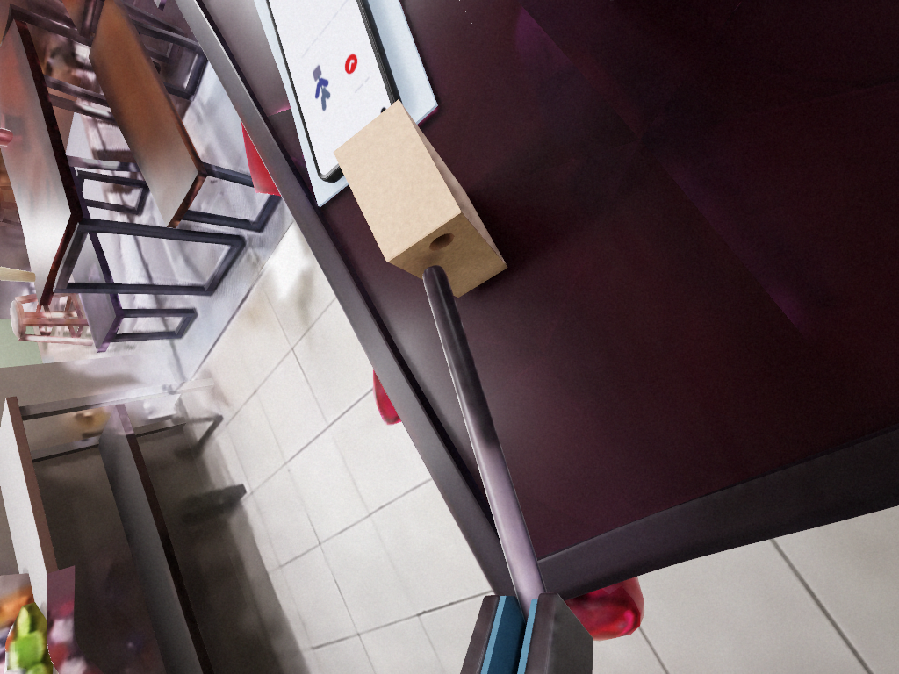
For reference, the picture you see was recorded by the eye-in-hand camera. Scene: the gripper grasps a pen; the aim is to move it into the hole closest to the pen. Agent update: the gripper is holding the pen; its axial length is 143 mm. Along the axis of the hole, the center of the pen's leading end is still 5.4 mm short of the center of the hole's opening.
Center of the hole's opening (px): (441, 242)
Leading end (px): (432, 270)
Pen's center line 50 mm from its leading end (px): (472, 402)
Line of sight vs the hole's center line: 65°
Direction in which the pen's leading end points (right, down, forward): [-0.28, -0.92, 0.27]
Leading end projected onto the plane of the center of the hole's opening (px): (426, 257)
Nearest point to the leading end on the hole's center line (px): (448, 254)

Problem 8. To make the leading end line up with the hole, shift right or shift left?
Right

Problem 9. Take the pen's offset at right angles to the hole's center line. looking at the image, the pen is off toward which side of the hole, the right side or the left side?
the left side

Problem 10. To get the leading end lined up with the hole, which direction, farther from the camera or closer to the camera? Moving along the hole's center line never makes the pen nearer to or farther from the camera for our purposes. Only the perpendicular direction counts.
Closer

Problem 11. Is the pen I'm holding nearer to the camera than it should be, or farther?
It's farther than it should be.

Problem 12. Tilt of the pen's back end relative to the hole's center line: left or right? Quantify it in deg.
Left, 9°

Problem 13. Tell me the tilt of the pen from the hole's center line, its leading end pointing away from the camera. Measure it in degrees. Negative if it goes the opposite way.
4

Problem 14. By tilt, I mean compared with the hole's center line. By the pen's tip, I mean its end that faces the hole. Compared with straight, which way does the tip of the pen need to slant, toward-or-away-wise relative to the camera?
Toward the camera
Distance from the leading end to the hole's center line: 9.3 mm
